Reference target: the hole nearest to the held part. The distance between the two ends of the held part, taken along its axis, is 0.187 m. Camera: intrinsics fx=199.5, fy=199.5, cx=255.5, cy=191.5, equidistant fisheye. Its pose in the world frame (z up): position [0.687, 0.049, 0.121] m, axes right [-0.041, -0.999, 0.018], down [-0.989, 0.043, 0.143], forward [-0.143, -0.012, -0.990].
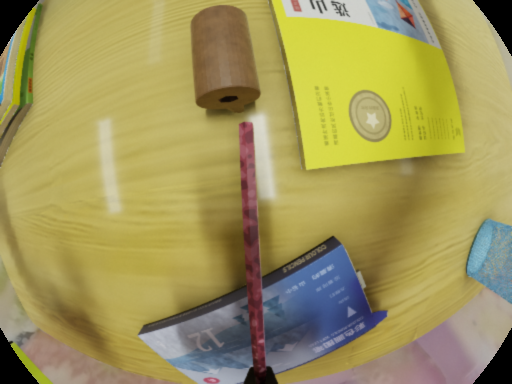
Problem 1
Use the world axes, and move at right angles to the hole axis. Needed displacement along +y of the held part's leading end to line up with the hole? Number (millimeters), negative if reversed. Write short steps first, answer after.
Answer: Move right ≈ -6.5 mm, along [0.10, -0.99, -0.04]
Move farther from the camera ≈ 0.0 mm, along [0.00, 0.04, -1.00]
y: -6.5 × -0.99 + 0.0 × 0.04 = 6.4 mm
Answer: 6.4

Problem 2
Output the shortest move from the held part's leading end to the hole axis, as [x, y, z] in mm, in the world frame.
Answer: [-0.7, 6.5, 0.2]

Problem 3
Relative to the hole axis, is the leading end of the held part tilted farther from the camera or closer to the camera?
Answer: farther

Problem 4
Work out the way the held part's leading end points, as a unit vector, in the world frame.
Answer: [0.97, 0.01, -0.23]

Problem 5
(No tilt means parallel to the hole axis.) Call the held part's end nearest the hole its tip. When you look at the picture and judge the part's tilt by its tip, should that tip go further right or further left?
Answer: The tip should go further left.

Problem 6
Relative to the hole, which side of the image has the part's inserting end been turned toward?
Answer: Right

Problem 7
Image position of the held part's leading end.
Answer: (246, 124)

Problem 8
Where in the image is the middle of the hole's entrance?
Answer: (228, 99)

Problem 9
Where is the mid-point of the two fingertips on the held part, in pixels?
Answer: (260, 370)

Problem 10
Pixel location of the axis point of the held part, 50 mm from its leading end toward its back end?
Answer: (251, 236)

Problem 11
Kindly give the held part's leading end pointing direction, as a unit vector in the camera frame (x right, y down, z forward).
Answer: [-0.05, -0.99, 0.09]

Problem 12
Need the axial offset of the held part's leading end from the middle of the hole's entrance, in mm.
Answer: 13.8 mm

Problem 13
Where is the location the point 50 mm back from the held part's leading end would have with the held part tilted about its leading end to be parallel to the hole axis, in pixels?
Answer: (261, 229)

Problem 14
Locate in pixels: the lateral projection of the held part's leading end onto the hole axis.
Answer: (232, 126)

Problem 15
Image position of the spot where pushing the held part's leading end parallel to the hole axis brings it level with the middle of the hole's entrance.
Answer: (242, 97)
